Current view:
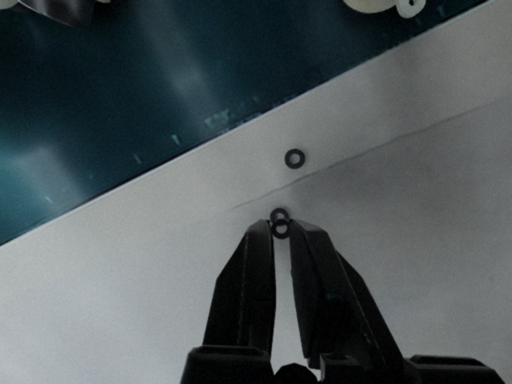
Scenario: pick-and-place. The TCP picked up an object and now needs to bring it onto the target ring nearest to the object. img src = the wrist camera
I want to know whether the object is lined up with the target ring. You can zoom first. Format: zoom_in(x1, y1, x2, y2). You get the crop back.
zoom_in(220, 170, 320, 270)
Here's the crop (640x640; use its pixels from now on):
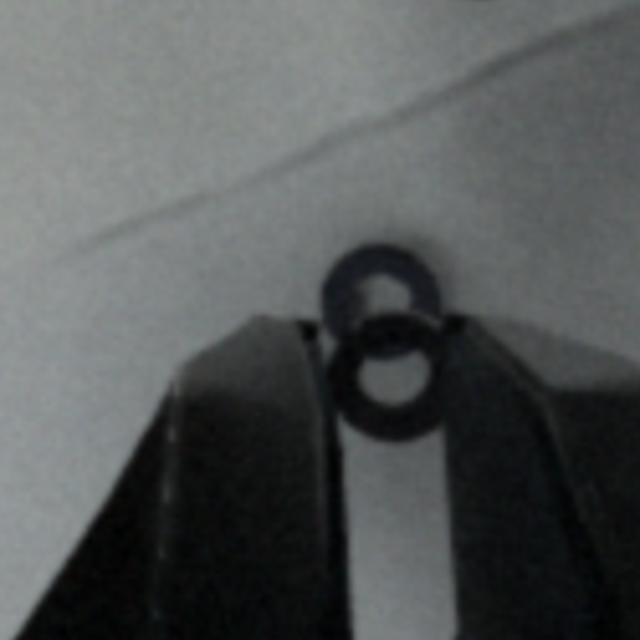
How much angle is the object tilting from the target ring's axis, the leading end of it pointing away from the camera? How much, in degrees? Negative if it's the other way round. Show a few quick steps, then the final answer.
Leading end at [393, 370]
10 mm back along its center line: [405, 416]
If it were straight, that would be at [401, 436]
The difference has a component of 18.4 px closer to the camera
At about 13.86 px/mm, that's 18.4 / 13.86 = 1.3 mm
Its tail end leans asin(1.3 / 10) = 7° that way, so its leading end points farther from the camera
So: 7
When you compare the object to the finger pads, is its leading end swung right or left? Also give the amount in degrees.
Can't tell exactly from this view: probably between 24° left and 15° right. I'd look again from closer, or from another side.
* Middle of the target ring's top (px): [380, 307]
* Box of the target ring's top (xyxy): [320, 251, 441, 361]
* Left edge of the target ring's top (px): [320, 312]
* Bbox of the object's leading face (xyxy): [326, 306, 460, 434]
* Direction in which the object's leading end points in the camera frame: [0.03, -0.15, 0.99]
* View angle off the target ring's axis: 23°
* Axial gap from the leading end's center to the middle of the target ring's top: 11.7 mm
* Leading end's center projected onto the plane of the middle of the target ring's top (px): [386, 307]
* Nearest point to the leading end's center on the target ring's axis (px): [387, 370]
